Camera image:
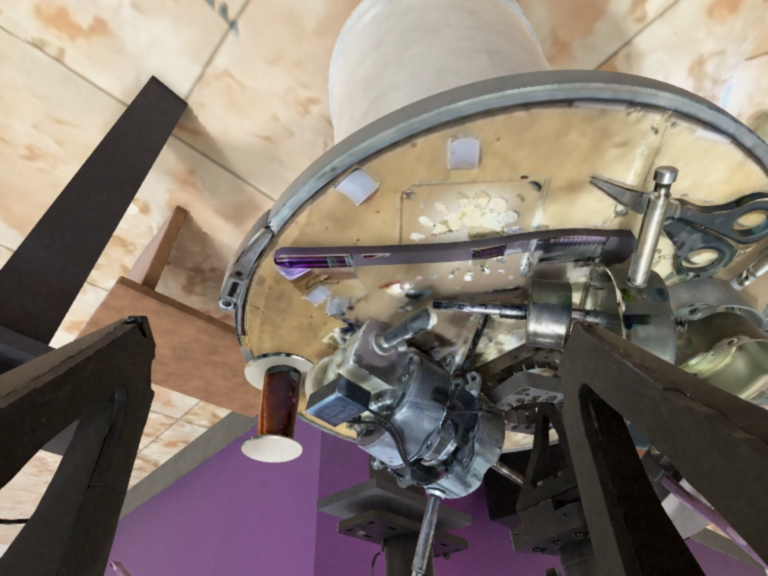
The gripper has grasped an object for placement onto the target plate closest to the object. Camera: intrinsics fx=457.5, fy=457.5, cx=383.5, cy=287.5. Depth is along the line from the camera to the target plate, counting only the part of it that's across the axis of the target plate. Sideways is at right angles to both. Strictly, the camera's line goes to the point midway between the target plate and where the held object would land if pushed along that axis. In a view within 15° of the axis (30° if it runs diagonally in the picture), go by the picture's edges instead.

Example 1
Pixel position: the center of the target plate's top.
(534, 383)
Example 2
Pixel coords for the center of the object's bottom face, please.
(528, 399)
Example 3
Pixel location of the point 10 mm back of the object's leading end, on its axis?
(531, 411)
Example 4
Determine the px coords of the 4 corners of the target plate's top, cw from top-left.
(468, 384), (554, 343), (598, 382), (517, 416)
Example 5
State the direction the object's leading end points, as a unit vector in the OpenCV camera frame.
[-0.02, -0.79, 0.62]
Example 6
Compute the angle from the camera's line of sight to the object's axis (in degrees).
67
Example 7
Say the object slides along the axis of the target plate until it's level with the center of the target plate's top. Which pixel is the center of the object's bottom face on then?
(525, 387)
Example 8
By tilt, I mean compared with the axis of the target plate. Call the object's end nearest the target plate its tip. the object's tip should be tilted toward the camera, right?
no
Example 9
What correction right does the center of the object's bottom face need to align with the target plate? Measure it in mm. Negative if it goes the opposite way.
+7.5
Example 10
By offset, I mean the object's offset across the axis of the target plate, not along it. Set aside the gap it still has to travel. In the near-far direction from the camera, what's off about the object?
It's too far from the camera.
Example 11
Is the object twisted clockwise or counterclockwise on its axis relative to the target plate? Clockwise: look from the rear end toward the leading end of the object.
counterclockwise
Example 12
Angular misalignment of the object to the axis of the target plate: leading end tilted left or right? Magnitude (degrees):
3° right
